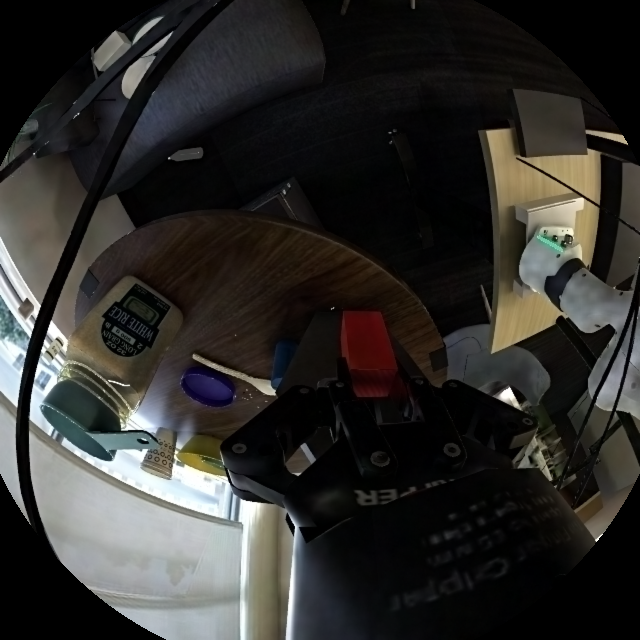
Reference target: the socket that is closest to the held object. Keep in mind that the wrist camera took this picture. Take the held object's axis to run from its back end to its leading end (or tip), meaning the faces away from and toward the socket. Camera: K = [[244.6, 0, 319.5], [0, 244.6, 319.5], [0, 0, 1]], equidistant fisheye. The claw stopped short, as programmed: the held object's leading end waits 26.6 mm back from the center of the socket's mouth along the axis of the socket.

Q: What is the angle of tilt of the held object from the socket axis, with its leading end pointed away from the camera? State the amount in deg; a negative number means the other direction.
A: -2
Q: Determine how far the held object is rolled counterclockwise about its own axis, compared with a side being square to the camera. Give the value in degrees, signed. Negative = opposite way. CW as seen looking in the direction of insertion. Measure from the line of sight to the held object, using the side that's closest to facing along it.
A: +15
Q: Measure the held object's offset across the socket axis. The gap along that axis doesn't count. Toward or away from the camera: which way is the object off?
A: Away from the camera
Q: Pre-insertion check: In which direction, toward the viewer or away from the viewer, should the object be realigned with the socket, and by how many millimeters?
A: Toward the viewer, 5 mm
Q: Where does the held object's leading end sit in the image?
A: (362, 365)
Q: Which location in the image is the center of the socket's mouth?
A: (357, 390)
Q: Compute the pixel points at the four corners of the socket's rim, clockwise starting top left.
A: (336, 363), (370, 362), (382, 422), (341, 425)
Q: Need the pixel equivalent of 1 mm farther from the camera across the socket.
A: 1.0
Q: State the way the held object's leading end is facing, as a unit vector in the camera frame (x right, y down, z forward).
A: [-0.02, 0.79, 0.61]
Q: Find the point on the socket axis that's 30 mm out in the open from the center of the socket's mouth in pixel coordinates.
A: (362, 367)
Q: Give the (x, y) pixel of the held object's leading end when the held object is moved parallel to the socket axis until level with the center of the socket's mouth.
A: (358, 385)
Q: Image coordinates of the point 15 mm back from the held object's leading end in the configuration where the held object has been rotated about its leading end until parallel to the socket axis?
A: (364, 351)
